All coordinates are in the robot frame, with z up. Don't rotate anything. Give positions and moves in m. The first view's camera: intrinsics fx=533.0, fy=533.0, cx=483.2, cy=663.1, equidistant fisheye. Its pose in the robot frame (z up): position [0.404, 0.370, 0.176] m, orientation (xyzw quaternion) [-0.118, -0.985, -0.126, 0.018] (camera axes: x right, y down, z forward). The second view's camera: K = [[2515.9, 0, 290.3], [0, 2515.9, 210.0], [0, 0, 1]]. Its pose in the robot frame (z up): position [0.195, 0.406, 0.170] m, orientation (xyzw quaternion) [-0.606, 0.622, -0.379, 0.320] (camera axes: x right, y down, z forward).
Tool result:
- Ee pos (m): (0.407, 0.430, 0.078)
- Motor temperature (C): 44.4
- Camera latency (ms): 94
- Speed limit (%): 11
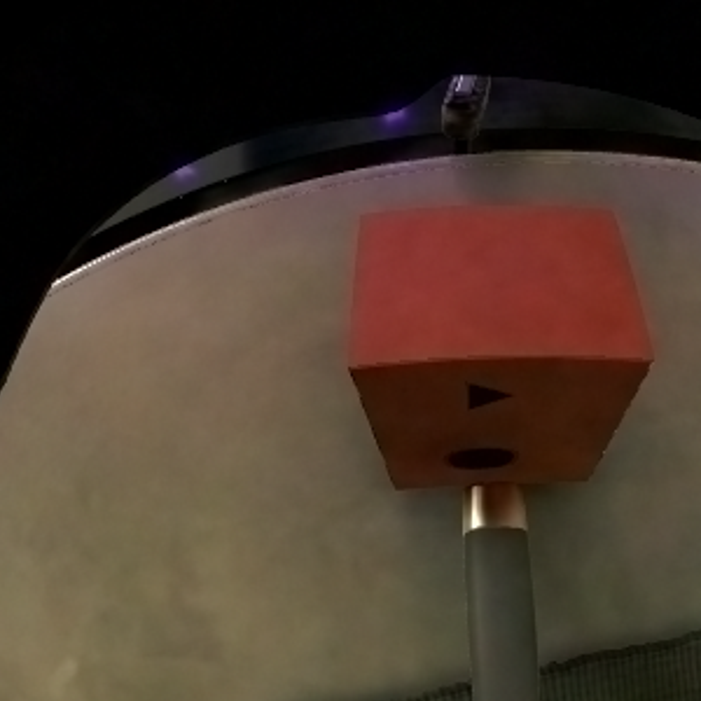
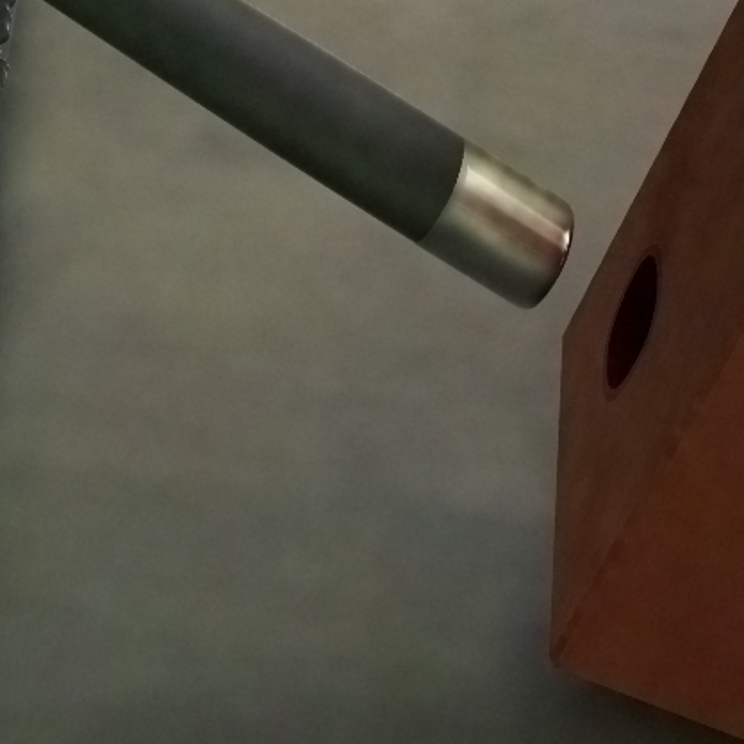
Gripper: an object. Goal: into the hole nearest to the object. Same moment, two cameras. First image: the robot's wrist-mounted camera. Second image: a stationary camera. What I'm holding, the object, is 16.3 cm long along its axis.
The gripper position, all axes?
(0.407, 0.430, 0.078)
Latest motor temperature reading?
44.4 C
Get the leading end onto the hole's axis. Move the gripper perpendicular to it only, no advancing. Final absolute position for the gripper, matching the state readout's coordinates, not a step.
(0.409, 0.431, 0.074)
